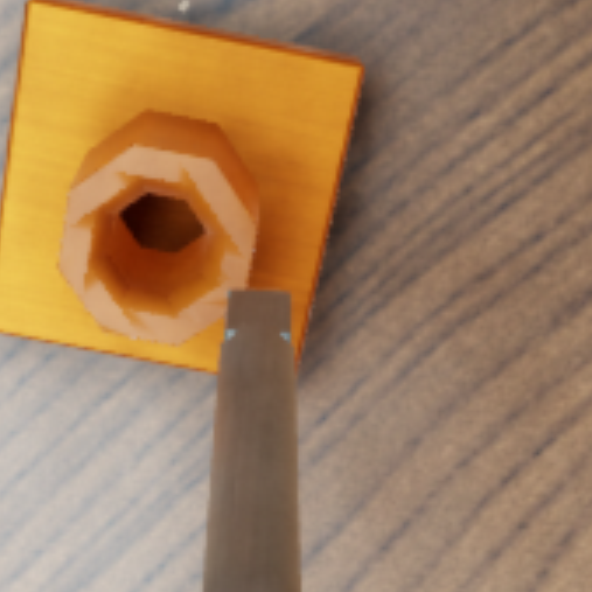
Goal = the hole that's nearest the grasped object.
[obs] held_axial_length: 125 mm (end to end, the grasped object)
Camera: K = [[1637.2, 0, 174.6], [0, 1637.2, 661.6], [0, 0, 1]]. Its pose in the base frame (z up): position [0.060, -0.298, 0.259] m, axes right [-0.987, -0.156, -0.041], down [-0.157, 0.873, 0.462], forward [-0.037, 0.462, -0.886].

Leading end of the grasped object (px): (257, 311)
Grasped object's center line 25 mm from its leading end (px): (255, 393)
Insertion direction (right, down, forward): [0.04, -0.46, 0.89]
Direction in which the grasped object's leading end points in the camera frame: [0.05, -0.56, 0.83]
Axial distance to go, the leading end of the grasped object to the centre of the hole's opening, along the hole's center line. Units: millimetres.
Can't tell exactly when looking along the axis: about 0 to 20 mm. A look from the side would help.
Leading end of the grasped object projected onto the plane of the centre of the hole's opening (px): (257, 280)
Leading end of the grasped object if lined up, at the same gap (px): (150, 277)
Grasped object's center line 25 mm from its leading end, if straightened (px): (258, 371)
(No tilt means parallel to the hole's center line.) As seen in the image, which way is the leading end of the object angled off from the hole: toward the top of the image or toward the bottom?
top
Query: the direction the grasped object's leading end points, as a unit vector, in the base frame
[0.01, -0.11, -0.99]
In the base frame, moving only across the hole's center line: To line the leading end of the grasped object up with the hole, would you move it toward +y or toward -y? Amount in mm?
2.1 mm -y
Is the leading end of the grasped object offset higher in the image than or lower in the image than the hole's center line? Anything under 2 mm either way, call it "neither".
Lower
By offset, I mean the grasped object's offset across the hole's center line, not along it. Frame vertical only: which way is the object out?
Toward the bottom
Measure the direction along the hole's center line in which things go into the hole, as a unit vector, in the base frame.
[0.00, 0.00, -1.00]
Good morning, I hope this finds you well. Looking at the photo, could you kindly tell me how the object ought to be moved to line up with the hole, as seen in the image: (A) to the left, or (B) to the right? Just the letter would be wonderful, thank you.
A
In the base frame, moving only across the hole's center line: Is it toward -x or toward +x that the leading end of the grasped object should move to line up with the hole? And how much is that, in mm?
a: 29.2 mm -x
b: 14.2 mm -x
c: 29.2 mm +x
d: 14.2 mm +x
d
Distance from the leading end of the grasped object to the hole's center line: 14.3 mm
